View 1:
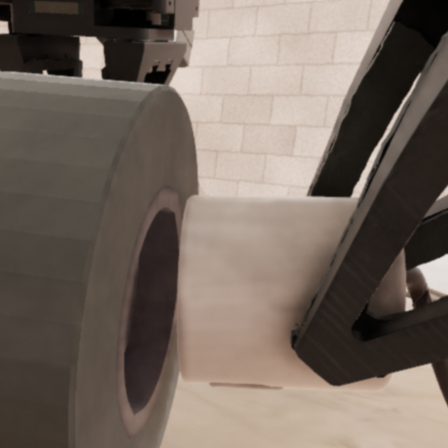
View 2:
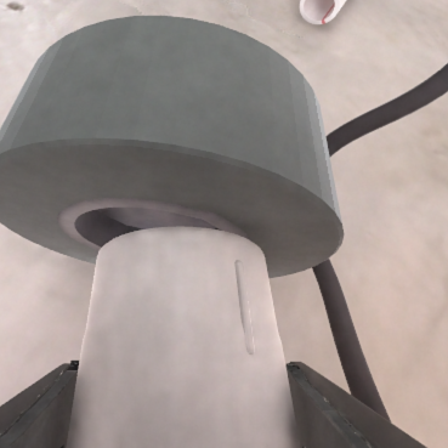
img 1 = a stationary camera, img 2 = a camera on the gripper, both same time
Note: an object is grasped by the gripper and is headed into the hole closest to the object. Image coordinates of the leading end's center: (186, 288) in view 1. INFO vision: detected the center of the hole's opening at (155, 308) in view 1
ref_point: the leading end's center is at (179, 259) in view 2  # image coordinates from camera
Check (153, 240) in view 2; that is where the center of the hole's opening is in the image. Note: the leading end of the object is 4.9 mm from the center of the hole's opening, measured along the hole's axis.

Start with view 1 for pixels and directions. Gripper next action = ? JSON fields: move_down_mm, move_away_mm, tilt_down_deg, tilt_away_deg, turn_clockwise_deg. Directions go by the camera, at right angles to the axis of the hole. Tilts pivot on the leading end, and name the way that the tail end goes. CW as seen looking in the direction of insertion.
{"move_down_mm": 5.3, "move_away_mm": -6.4, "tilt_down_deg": 6, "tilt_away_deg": -5, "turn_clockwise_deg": 0}
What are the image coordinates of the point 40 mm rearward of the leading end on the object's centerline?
(367, 294)
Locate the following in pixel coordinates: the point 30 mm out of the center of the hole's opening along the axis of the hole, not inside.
(295, 328)
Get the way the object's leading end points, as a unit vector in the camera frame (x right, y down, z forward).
[-1.00, -0.03, 0.06]
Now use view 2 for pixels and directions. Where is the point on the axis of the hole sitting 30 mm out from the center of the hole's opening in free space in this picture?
(133, 372)
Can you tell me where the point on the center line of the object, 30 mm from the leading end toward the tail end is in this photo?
(181, 411)
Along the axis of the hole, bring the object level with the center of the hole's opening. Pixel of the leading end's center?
(181, 240)
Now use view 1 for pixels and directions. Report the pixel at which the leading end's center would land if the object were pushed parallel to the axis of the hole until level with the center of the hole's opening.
(165, 285)
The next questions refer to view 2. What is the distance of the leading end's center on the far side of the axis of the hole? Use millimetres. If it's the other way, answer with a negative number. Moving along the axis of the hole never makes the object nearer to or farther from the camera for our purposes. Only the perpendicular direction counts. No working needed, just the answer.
-3.5
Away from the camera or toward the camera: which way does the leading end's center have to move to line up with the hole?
away
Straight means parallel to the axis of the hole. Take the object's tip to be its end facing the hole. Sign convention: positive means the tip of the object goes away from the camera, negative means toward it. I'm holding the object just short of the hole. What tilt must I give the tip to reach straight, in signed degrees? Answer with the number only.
-5
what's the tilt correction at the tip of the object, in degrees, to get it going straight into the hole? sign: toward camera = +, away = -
+5°
